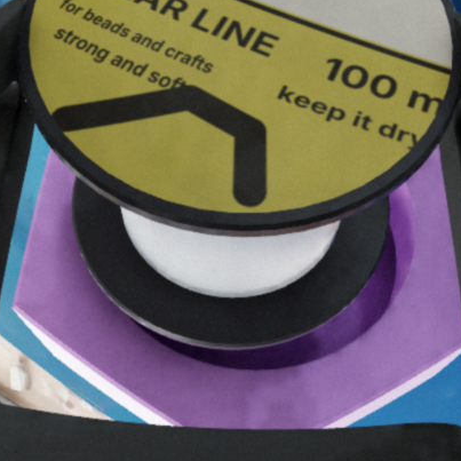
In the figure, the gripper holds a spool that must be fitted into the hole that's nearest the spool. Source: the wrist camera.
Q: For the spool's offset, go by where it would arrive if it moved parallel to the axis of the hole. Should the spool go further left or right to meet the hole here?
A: right

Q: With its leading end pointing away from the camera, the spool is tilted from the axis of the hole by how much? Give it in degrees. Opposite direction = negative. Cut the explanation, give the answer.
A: -1

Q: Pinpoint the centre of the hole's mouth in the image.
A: [254, 217]

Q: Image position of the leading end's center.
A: [231, 203]

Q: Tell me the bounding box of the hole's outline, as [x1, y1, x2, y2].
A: [92, 89, 415, 369]

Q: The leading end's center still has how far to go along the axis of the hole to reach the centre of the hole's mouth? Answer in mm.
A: 7.5 mm

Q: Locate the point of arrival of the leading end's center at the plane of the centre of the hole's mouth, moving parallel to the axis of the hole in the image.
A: [231, 216]

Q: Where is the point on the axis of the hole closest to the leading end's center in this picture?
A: [255, 204]

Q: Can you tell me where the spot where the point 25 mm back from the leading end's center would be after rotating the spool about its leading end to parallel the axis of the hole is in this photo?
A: [232, 148]
